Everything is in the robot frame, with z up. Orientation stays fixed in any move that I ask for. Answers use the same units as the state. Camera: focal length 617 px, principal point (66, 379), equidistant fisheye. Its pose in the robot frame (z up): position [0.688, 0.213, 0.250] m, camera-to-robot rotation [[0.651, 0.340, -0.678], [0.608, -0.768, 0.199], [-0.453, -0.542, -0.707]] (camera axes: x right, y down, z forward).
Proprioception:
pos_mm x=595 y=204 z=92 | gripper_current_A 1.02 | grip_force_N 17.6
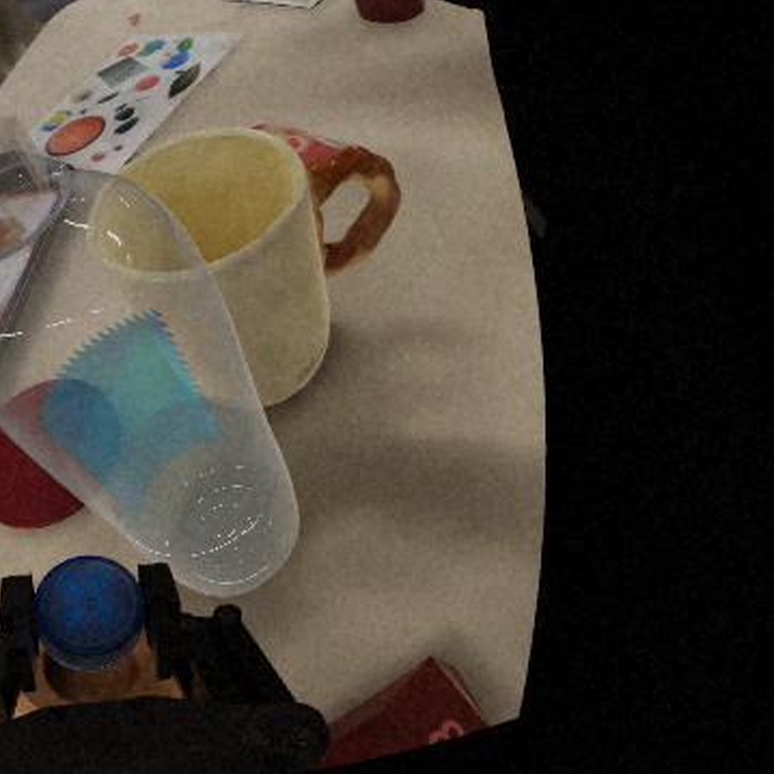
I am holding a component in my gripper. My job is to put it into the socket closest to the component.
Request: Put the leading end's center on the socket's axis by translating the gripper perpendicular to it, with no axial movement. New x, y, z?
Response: x=597 y=203 z=92
